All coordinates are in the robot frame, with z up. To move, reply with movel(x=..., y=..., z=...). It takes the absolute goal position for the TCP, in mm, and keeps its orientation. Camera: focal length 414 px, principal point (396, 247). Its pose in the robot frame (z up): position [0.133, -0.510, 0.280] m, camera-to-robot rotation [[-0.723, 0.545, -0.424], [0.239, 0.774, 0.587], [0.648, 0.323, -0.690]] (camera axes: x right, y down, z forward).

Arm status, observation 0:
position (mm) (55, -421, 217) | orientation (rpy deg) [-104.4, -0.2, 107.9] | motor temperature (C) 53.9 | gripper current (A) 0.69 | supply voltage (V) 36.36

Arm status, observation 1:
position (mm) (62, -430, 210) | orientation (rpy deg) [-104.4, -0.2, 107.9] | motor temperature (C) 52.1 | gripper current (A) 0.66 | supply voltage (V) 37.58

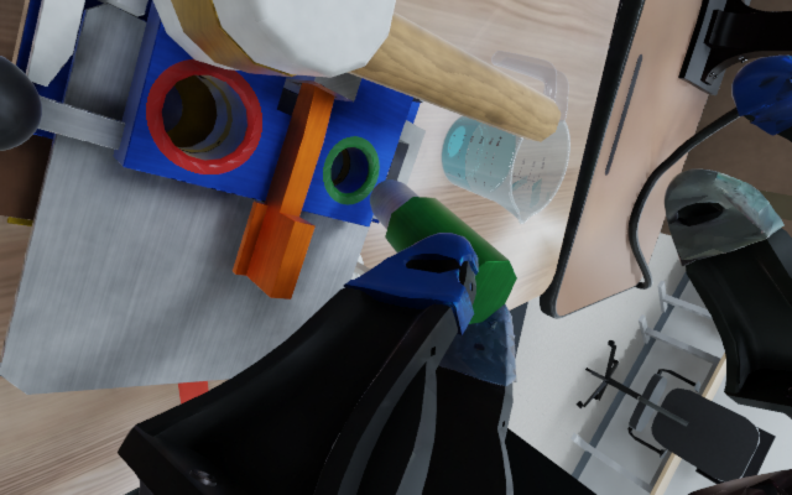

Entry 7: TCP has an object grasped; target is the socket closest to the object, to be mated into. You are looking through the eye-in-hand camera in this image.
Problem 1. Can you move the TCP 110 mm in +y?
movel(x=62, y=-320, z=210)

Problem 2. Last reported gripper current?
0.66 A

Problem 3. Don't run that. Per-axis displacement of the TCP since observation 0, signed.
(7, -9, -7)
